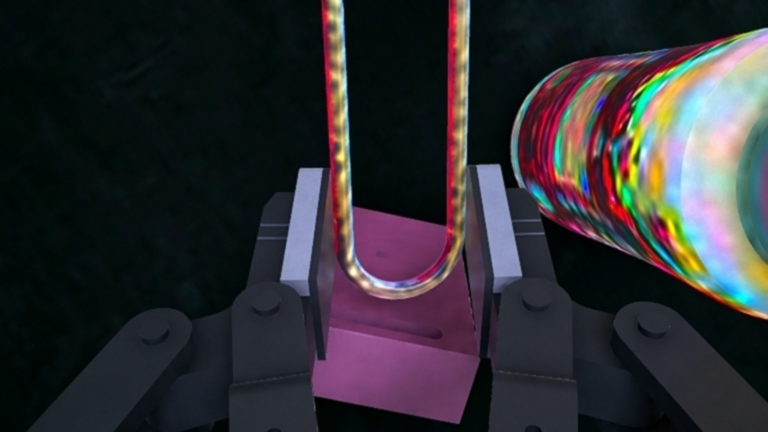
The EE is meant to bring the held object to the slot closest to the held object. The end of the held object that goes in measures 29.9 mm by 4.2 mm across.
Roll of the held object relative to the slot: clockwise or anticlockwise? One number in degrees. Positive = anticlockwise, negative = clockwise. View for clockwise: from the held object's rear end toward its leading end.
13

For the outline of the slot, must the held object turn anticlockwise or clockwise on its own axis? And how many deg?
13° clockwise

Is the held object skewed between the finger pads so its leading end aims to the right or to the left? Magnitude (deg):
2° right

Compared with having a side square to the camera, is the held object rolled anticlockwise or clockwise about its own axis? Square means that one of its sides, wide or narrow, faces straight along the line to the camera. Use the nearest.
anticlockwise

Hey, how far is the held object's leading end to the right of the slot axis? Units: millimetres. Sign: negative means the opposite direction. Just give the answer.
4.0

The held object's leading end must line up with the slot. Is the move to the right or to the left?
left

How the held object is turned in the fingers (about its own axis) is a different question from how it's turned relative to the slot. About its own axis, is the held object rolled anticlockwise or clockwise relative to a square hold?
anticlockwise

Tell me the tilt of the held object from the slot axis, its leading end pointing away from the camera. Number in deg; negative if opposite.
3

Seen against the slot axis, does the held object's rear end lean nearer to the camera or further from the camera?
nearer

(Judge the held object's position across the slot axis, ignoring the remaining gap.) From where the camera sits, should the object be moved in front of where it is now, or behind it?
behind

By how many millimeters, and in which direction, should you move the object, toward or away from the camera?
2.8 mm away from the camera
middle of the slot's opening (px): (380, 322)
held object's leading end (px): (403, 297)
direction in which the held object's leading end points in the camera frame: [0.05, 0.91, 0.41]
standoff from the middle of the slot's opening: 9.7 mm
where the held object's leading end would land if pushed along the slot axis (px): (394, 332)
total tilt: 16°
